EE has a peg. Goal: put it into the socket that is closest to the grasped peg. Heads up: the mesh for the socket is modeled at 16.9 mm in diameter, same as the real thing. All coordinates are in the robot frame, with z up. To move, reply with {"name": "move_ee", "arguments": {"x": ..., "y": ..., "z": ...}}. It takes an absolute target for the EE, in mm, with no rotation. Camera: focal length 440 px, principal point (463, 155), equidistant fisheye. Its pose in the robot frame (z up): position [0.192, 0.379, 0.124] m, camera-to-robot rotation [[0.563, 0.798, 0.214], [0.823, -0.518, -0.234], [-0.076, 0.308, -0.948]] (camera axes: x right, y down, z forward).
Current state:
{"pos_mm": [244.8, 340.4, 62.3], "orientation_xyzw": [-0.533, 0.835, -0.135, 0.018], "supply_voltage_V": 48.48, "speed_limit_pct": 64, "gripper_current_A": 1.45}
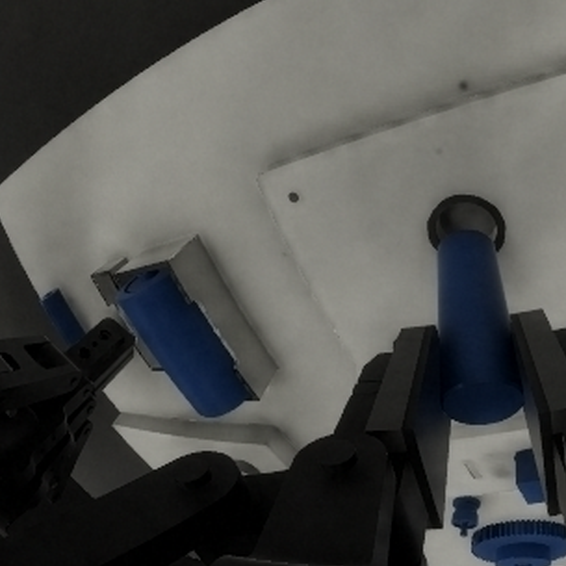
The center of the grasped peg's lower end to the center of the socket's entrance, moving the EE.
{"name": "move_ee", "arguments": {"x": 240.8, "y": 342.7, "z": 58.0}}
